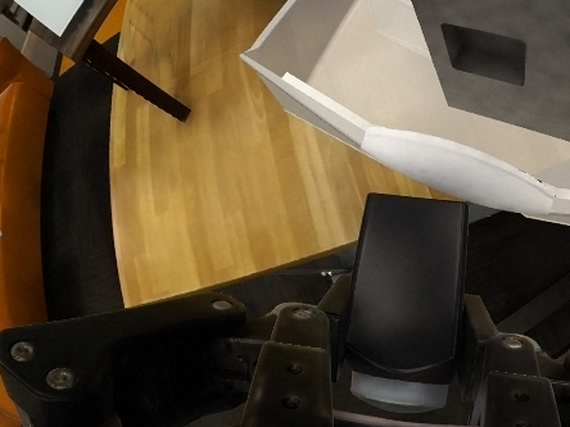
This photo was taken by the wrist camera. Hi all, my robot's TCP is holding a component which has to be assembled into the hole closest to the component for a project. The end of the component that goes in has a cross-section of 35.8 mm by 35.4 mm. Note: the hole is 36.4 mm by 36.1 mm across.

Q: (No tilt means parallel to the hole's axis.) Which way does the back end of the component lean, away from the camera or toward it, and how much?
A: Toward the camera, 20 degrees.
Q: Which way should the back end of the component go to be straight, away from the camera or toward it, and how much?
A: Away from the camera, 20 degrees.
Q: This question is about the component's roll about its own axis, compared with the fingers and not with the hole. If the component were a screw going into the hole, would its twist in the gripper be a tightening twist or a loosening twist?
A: It would be a loosening twist of 8 degrees.
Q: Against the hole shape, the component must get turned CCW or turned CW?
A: CCW
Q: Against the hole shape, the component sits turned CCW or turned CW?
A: CW
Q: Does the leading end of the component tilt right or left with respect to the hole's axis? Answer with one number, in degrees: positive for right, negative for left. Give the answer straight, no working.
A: -13
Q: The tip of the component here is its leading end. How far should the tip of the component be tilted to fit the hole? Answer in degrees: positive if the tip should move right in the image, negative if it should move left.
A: +13°
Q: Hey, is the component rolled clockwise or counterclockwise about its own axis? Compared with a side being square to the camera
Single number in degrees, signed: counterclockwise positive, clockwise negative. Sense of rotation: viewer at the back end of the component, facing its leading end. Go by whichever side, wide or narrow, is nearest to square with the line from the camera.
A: 6
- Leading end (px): [419, 217]
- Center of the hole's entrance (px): [484, 56]
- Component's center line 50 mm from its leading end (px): [400, 351]
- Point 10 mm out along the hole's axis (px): [477, 74]
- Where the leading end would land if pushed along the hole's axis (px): [484, 56]
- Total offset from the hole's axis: 0.3 mm
